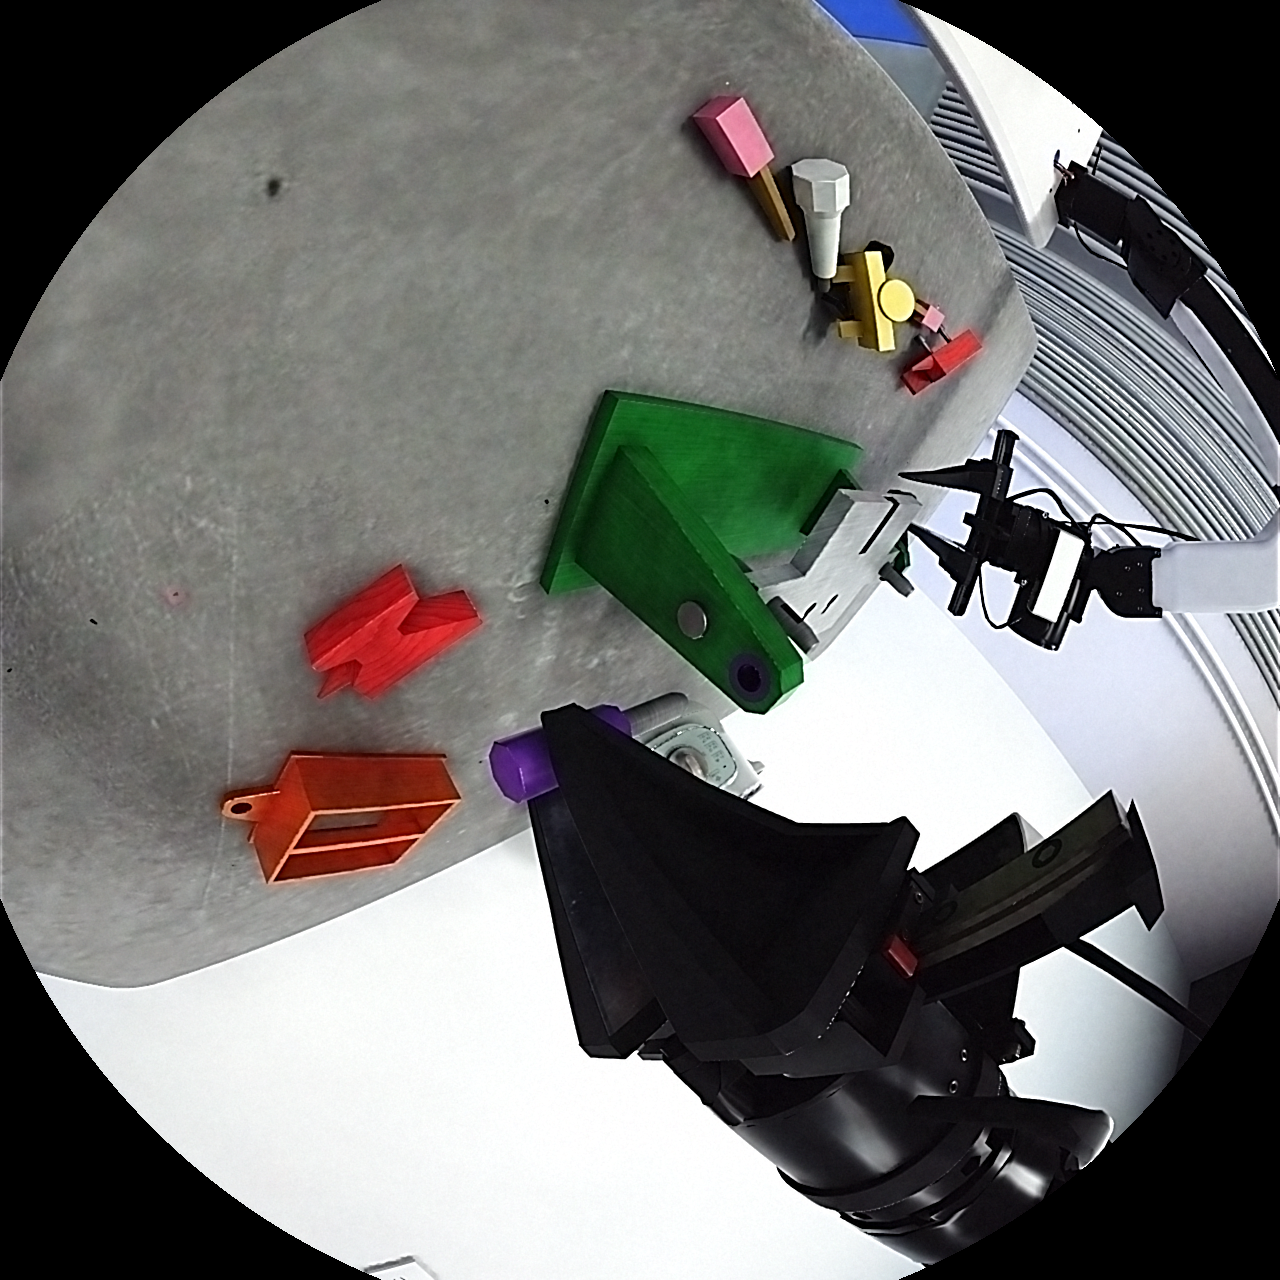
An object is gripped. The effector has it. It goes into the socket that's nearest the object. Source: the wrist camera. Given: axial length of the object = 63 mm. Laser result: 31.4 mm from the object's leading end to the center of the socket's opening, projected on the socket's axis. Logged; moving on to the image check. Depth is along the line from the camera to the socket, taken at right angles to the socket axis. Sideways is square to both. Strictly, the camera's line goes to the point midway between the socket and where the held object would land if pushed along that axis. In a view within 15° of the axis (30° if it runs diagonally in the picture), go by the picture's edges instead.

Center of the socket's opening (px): (749, 678)
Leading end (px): (681, 701)
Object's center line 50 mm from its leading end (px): (550, 755)
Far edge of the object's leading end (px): (674, 704)
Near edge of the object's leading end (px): (689, 698)
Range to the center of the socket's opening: 16.8 cm
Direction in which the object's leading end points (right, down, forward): [0.68, -0.17, 0.71]
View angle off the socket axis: 41°
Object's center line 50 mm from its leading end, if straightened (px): (541, 763)
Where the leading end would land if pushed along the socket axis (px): (742, 672)
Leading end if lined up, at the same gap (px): (688, 707)

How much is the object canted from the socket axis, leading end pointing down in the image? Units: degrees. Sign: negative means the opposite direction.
1

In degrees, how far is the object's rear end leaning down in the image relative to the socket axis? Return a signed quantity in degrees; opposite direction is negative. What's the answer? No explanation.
-1

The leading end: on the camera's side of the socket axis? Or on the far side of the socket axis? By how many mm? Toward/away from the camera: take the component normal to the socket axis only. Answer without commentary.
Far side, 1.7 mm

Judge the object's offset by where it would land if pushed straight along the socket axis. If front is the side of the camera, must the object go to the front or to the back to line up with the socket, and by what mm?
To the front, 1.7 mm.

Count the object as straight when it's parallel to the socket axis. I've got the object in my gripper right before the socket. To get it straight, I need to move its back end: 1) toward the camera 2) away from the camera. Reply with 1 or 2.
2

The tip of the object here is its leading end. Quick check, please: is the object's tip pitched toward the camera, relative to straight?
No
